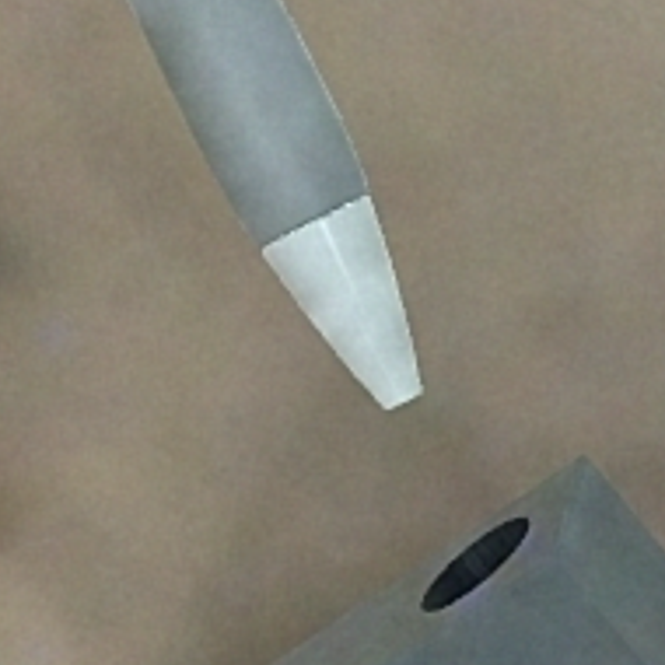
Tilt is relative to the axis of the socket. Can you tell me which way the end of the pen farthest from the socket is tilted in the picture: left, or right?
Right
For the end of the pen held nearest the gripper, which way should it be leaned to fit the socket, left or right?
left
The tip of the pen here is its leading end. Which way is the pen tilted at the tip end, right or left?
Left
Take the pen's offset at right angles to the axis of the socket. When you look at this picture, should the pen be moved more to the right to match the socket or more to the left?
left
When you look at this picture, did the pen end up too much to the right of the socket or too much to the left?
right
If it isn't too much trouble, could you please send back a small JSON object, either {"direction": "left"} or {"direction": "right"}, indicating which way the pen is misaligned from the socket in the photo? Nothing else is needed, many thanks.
{"direction": "right"}
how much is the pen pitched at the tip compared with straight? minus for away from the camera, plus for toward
+7°
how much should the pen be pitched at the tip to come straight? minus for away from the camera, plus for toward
-7°
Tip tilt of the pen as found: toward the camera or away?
As found, the tip is tilted 7° toward the camera.
